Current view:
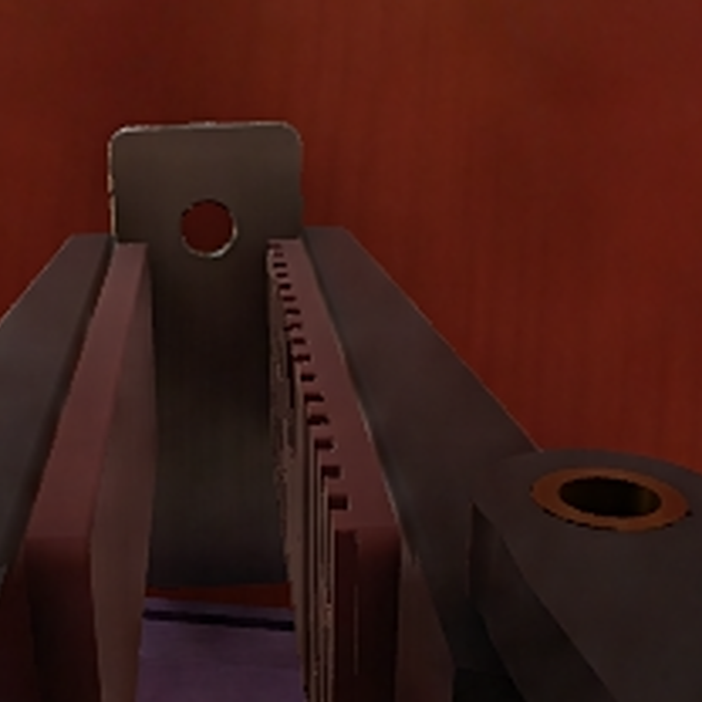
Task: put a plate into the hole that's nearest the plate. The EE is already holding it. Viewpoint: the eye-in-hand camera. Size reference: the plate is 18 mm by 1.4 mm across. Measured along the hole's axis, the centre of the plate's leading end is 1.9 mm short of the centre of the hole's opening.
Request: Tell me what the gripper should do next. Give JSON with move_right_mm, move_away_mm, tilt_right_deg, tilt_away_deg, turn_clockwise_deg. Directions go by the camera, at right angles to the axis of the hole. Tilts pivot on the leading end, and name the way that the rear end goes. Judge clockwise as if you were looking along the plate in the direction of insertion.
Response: {"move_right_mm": 0.5, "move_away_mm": -5.1, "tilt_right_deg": 3, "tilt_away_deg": 4, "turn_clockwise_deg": 12}
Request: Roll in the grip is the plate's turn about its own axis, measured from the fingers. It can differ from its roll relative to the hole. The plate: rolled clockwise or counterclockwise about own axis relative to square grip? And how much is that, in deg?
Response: 2° counterclockwise
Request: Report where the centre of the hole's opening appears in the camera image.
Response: x=225, y=620
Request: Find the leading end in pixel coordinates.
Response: x=221, y=585
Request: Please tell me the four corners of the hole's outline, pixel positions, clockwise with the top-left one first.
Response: x=137, y=608, x=320, y=623, x=317, y=633, x=131, y=618
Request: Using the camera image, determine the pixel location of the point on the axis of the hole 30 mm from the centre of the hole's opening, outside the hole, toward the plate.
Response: x=231, y=331
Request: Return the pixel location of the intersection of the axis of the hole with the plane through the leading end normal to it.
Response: x=226, y=603
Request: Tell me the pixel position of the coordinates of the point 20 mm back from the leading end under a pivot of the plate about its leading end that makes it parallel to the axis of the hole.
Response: x=224, y=400
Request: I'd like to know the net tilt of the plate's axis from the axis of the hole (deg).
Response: 5
